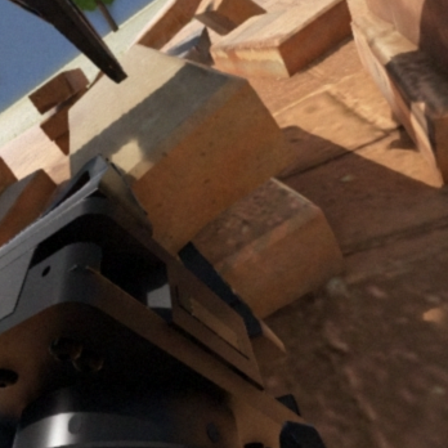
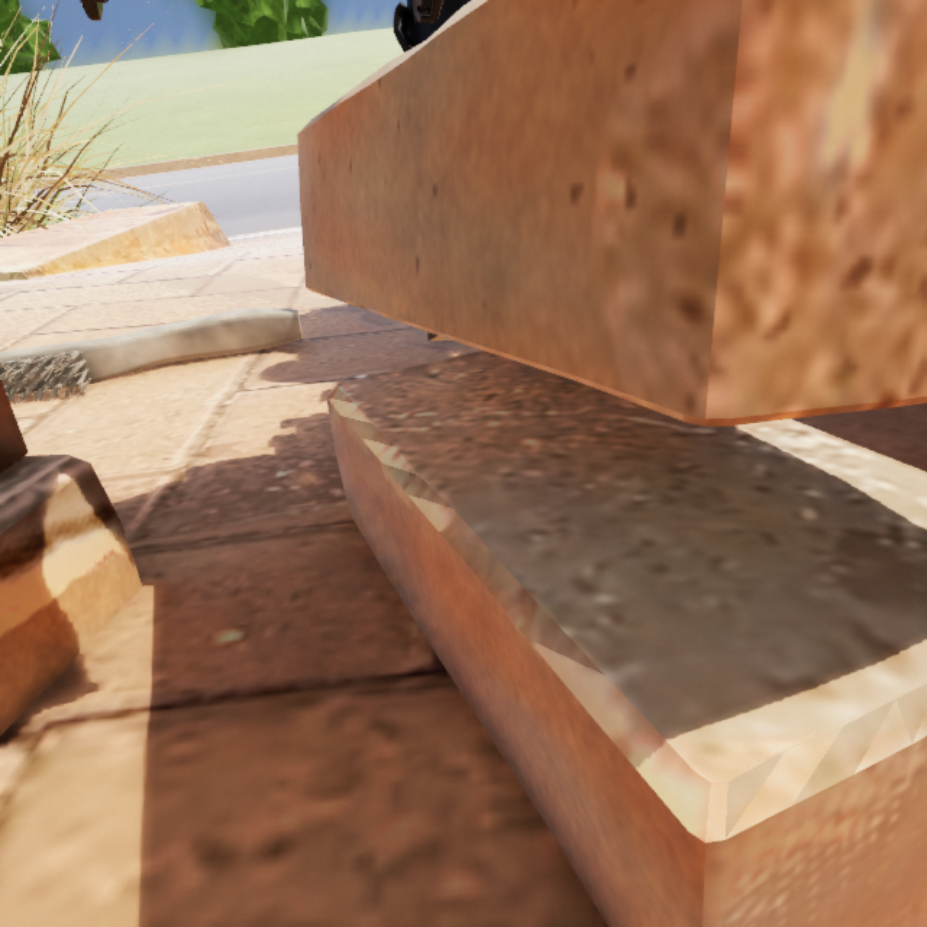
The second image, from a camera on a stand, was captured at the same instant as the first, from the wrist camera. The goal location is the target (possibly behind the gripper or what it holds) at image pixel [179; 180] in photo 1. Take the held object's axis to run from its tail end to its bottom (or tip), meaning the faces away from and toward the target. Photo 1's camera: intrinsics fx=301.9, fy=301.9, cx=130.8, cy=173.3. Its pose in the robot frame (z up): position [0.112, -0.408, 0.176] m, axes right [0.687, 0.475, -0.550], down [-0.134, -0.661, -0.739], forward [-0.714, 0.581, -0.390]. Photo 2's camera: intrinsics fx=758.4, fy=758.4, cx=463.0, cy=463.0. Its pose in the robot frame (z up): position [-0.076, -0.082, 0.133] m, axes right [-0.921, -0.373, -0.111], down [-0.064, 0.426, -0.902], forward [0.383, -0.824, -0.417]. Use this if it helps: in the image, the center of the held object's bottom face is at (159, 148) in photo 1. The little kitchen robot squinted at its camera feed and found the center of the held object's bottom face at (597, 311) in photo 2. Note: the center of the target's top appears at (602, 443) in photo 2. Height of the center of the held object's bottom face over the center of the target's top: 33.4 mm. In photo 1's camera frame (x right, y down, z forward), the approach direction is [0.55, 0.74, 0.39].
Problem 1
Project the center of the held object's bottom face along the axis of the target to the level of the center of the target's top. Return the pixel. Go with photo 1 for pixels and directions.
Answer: (180, 180)
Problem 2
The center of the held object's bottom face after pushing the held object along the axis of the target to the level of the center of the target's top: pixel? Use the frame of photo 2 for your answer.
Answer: (602, 444)
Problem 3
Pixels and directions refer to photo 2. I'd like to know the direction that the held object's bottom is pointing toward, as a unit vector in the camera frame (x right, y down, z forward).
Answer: [0.01, 0.96, 0.29]
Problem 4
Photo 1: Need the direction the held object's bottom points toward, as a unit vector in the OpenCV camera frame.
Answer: [0.65, 0.61, 0.45]
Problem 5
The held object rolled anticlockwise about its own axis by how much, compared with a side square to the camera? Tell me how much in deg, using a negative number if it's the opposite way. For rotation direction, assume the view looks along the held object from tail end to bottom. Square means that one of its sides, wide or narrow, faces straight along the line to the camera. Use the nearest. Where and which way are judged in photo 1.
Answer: -3
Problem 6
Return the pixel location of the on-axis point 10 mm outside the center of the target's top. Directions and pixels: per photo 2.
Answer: (601, 405)
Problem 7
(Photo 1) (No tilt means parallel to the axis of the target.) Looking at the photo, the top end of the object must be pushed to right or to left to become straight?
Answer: right
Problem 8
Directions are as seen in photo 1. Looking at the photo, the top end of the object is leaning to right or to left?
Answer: left
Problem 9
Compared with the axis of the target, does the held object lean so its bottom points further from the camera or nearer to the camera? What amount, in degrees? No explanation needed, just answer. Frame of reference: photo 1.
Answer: further, 5°
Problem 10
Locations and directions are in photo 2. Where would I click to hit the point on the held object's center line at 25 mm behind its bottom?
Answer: (602, 194)
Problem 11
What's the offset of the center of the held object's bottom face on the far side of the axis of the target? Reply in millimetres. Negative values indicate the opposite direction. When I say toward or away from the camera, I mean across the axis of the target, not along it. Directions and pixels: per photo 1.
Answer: +1
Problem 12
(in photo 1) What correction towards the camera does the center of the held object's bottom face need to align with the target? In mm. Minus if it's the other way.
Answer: +1
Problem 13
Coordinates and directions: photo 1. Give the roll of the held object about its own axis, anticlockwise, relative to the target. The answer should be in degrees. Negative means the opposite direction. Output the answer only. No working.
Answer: -1
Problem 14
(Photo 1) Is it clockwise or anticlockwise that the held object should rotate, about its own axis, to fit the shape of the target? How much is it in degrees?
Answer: anticlockwise, 1°
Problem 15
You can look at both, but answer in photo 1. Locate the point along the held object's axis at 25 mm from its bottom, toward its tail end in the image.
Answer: (138, 125)
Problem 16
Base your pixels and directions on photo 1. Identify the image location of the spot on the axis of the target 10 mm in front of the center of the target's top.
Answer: (173, 171)
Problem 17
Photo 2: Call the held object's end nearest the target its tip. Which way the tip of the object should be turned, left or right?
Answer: It should be turned to the right.
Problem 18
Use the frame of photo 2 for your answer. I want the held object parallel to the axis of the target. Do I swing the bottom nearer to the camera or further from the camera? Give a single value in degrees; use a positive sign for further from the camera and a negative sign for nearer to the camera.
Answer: +9
